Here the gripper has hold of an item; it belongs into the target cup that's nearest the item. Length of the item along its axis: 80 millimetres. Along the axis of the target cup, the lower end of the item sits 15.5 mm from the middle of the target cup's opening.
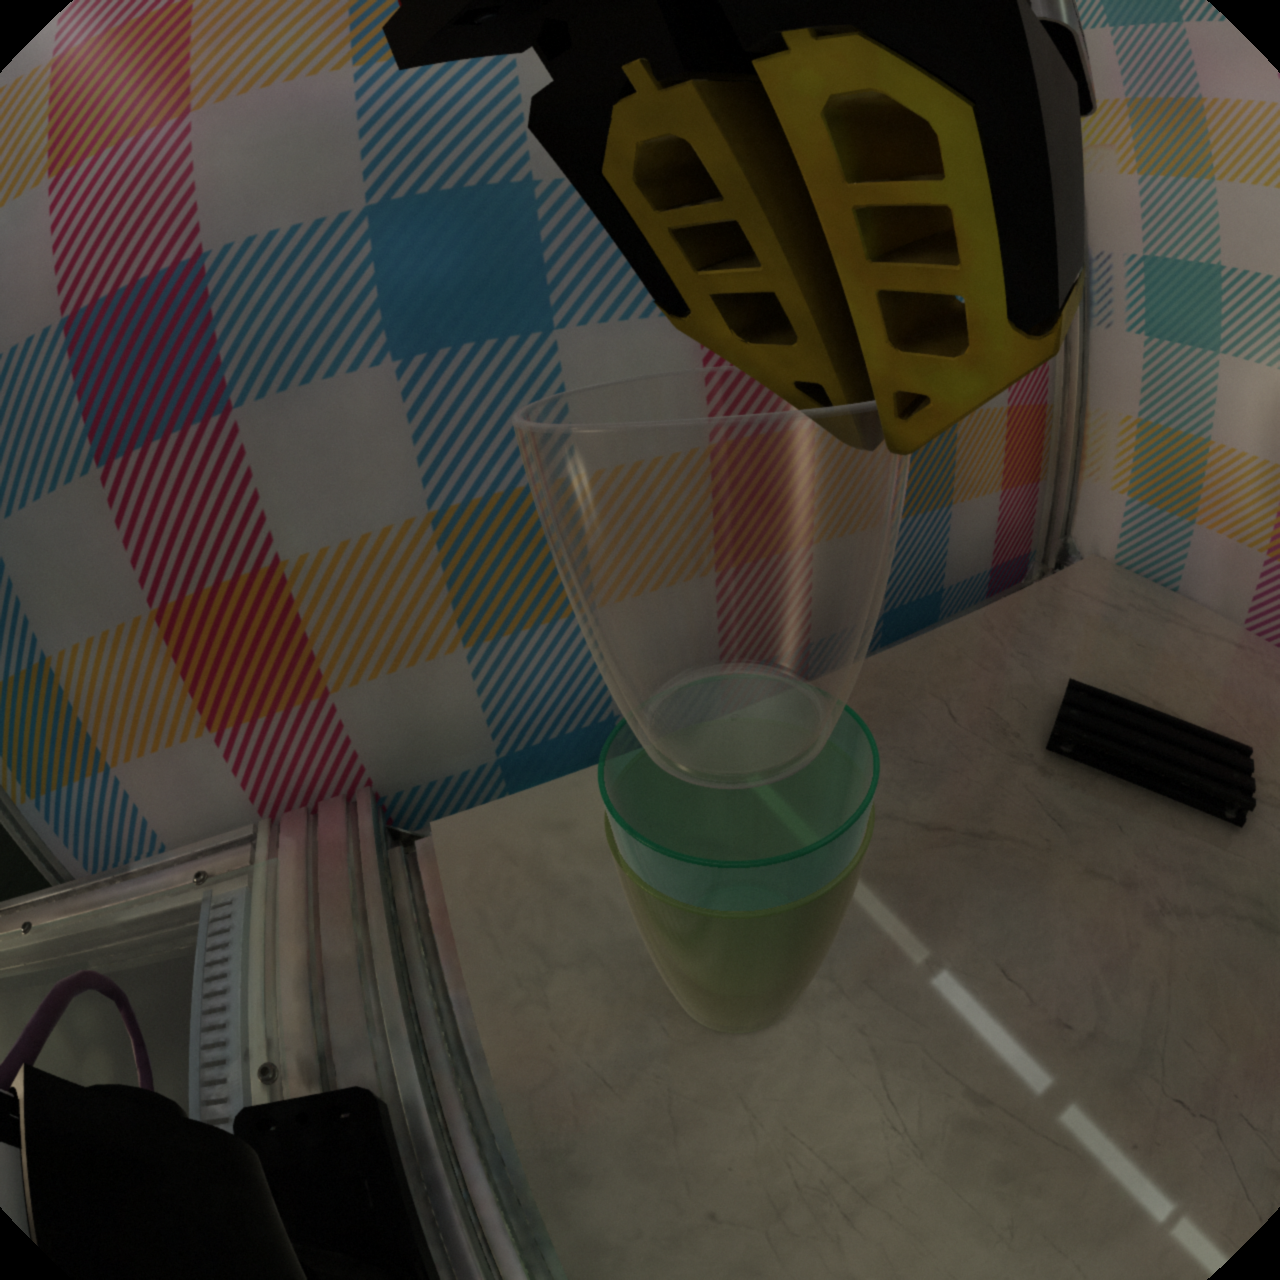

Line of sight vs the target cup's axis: 48 deg
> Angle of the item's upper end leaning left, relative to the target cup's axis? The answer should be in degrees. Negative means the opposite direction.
0
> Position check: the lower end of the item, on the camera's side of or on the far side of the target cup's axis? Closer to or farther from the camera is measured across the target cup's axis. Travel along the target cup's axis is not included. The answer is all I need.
Camera's side
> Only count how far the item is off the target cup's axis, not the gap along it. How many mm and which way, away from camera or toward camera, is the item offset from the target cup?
5 mm toward the camera.
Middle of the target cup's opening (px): (738, 753)
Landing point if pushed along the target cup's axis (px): (736, 767)
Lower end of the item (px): (734, 722)
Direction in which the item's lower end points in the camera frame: [0.13, 0.85, 0.51]
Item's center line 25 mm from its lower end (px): (730, 635)
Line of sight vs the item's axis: 50 deg
